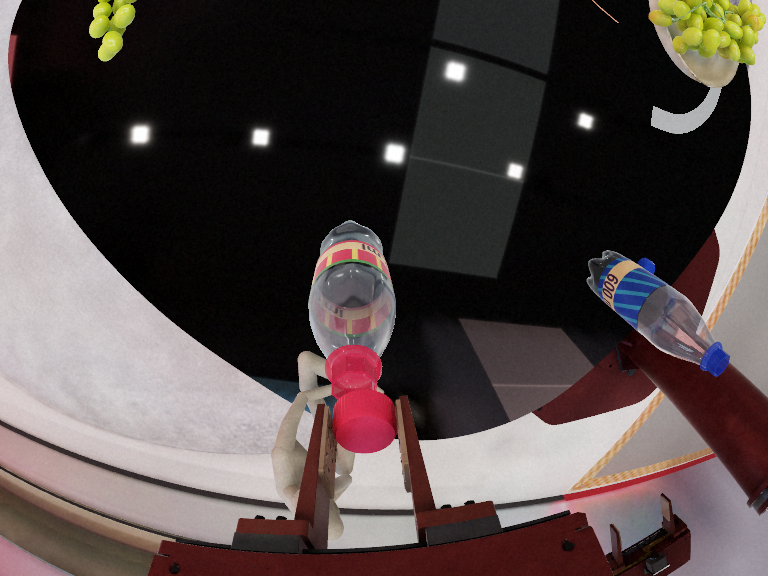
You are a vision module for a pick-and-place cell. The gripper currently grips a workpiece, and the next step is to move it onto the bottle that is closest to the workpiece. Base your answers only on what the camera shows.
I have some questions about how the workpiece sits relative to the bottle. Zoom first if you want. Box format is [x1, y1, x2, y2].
[300, 340, 420, 460]
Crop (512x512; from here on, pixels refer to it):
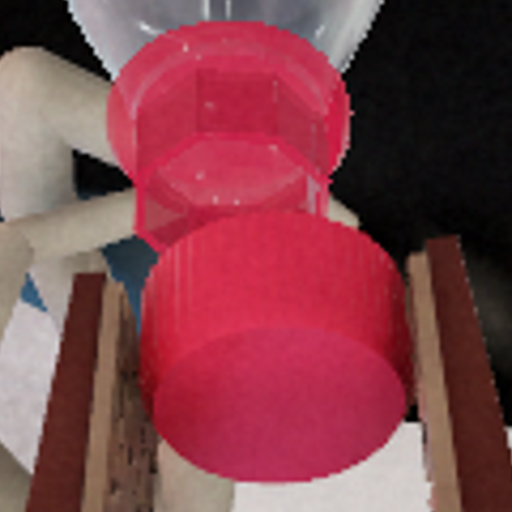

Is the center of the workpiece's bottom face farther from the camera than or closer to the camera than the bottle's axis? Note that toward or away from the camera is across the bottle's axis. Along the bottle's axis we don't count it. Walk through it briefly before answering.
Leading end at (273, 305), bottle at (231, 207)
Gap along the axis ≈ 14.0 mm
Pushed straight on, it lands at (268, 225)
Its miss has a component of 19.7 px farther from the camera
Scale that way ≈ 6.07 px/mm
Offset = 19.7 / 6.07 = 3.2 mm
Answer: Farther

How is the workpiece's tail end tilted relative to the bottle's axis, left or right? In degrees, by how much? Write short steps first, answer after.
Leading end at (273, 305)
10 mm back along its center line: (277, 369)
If it were straight, that would be at (277, 368)
The difference has a component of 0.5 px left
At about 9.08 px/mm, that's 0.5 / 9.08 = 0.1 mm
Its tail end leans asin(0.1 / 10) = 1° that way, so its leading end points right
Answer: Left, 1°

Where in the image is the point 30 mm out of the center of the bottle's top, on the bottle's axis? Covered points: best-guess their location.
(237, 390)

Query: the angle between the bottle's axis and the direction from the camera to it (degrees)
41°
